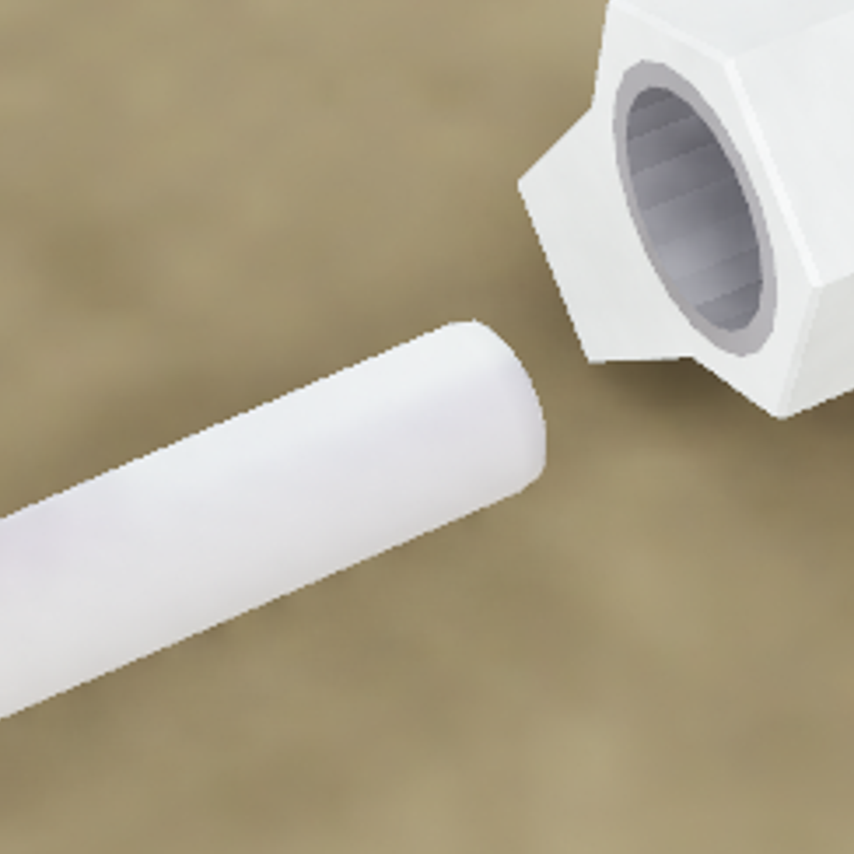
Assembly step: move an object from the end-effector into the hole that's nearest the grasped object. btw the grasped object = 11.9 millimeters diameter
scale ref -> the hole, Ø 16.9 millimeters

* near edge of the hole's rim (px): (742, 186)
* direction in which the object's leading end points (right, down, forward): [0.90, -0.39, 0.18]
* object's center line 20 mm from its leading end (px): (239, 514)
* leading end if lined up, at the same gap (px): (491, 290)
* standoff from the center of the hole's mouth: 15 mm
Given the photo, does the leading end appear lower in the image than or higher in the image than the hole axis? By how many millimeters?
7 mm lower
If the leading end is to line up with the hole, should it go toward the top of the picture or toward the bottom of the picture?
up
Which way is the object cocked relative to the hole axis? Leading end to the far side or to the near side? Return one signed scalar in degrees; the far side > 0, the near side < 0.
0
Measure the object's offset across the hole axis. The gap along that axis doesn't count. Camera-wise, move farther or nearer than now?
Nearer
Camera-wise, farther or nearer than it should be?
Farther
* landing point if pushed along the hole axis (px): (710, 313)
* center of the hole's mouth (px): (691, 209)
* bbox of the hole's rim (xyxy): [626, 85, 761, 332]
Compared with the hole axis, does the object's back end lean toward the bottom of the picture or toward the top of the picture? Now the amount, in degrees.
1° down
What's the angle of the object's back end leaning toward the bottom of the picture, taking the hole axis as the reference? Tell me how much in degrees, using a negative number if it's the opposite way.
1
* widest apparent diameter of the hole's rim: 260 px
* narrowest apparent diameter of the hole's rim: 104 px
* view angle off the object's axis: 72°
